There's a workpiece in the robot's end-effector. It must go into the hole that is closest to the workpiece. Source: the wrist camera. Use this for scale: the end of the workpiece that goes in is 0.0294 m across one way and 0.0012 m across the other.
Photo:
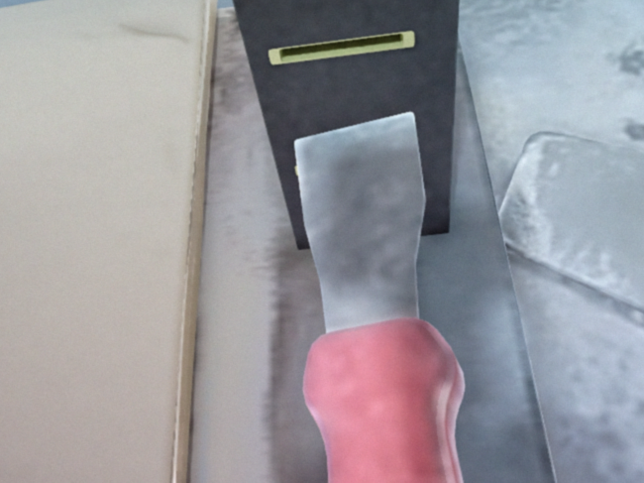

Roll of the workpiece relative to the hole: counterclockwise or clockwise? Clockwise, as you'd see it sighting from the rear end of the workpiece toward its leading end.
Counterclockwise
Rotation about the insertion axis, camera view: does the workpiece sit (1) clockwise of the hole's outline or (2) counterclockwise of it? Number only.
2
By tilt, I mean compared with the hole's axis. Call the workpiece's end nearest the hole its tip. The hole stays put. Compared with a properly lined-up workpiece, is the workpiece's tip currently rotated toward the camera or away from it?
The tip is rotated 2.1° away from the camera.
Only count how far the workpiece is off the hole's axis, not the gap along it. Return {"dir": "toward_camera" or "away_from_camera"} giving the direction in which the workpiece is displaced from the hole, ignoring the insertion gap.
{"dir": "toward_camera"}
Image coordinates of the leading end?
x=352, y=126
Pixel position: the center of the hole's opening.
x=341, y=48
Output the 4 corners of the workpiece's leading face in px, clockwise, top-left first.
x=294, y=139, x=411, y=108, x=412, y=112, x=296, y=142
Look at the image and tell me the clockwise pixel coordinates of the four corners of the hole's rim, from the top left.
x=278, y=49, x=403, y=33, x=403, y=46, x=281, y=62
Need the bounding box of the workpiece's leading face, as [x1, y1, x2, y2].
[294, 108, 412, 142]
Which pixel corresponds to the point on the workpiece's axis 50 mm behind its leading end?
x=374, y=310
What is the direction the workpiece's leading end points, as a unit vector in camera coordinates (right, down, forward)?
[-0.06, -0.78, 0.62]
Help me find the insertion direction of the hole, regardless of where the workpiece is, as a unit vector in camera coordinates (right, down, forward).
[-0.06, -0.81, 0.59]
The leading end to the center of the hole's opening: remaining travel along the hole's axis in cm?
3.02 cm
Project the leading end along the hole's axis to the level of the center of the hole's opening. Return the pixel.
x=342, y=39
